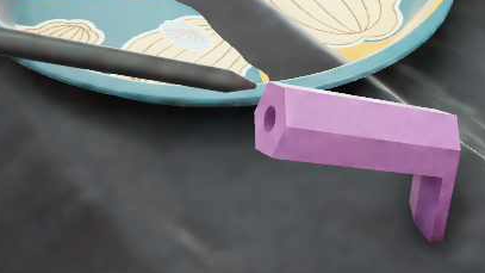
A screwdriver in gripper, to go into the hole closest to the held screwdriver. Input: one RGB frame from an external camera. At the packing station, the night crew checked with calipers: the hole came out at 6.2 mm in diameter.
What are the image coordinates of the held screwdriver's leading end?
[255, 85]
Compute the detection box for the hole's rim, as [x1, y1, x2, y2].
[263, 105, 275, 132]
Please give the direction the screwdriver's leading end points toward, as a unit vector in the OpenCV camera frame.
[0.80, 0.11, 0.60]
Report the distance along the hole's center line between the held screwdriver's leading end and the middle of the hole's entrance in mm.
3.3 mm
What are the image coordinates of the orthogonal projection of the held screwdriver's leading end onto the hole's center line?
[256, 117]
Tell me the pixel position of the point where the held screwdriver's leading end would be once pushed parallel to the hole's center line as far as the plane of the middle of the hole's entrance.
[268, 88]
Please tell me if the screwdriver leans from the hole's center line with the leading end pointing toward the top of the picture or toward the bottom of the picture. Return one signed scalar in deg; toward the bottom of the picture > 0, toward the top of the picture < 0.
1
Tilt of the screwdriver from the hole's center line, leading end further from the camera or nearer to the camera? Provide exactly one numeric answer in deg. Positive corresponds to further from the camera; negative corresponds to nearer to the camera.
4
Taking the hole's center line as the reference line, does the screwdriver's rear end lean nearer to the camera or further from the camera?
nearer
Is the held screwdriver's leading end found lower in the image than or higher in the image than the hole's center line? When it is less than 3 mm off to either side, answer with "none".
higher
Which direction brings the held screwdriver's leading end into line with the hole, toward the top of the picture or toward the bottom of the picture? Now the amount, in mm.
down, 6.9 mm
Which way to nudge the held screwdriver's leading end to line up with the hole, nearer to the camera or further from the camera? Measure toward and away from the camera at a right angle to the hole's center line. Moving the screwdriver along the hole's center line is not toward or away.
nearer
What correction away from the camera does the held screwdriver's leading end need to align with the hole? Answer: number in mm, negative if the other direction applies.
-3.2
